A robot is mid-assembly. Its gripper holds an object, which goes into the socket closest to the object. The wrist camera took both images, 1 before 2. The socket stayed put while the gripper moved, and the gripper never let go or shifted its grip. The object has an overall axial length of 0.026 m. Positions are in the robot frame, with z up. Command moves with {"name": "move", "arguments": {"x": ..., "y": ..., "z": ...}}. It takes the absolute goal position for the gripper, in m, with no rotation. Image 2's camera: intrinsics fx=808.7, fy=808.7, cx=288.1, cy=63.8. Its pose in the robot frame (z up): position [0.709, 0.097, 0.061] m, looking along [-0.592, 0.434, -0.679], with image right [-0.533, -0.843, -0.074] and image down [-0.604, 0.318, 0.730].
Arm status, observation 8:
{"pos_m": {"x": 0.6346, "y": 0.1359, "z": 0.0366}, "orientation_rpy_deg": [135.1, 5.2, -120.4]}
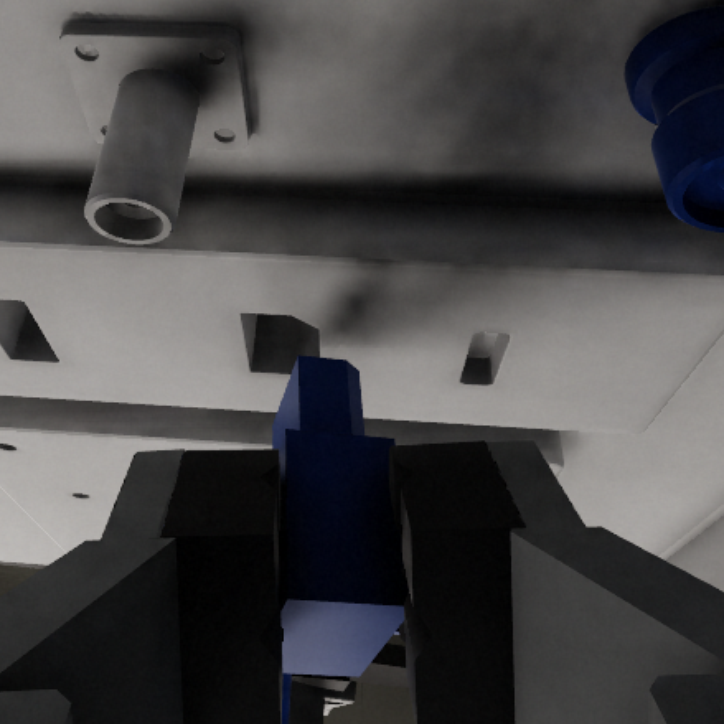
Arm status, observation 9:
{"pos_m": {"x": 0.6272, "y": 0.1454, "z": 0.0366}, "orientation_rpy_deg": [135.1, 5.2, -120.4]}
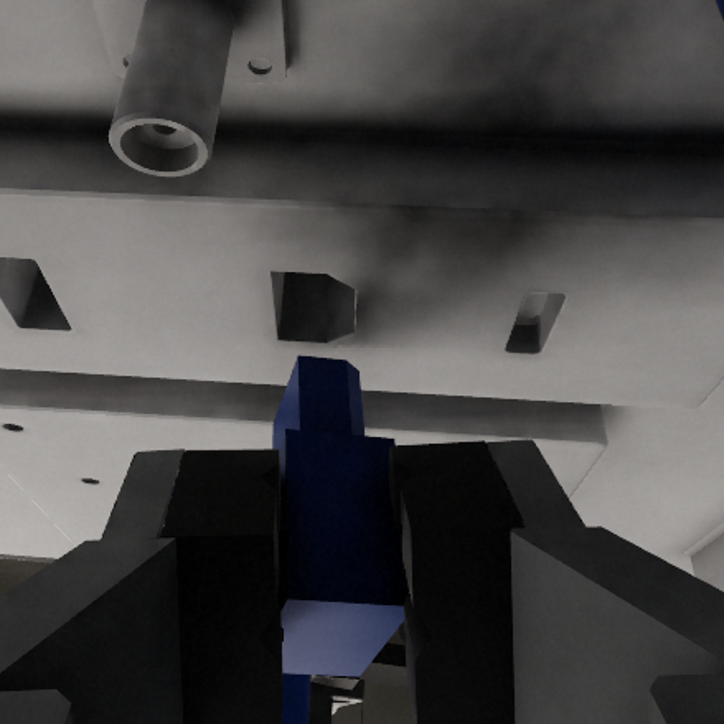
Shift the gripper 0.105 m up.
{"name": "move", "arguments": {"x": 0.6272, "y": 0.1454, "z": 0.1416}}
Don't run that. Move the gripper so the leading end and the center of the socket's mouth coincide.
{"name": "move", "arguments": {"x": 0.6339, "y": 0.1420, "z": 0.0291}}
